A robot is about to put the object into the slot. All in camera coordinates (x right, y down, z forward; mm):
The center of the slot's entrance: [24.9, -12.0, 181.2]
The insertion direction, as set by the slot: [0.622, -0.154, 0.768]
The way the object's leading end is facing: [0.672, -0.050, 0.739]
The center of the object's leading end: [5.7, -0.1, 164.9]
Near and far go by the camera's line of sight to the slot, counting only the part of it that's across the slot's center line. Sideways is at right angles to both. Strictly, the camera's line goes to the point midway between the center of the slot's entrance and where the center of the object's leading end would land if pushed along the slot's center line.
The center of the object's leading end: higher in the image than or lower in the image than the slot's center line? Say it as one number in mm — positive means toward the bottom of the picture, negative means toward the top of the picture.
7.1

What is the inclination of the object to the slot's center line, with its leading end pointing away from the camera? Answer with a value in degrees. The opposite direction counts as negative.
-2

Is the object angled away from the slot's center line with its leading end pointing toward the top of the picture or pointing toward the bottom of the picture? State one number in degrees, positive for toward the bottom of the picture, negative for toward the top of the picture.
6

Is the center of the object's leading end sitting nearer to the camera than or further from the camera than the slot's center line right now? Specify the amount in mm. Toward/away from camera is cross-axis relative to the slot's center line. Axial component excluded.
further, 5.9 mm
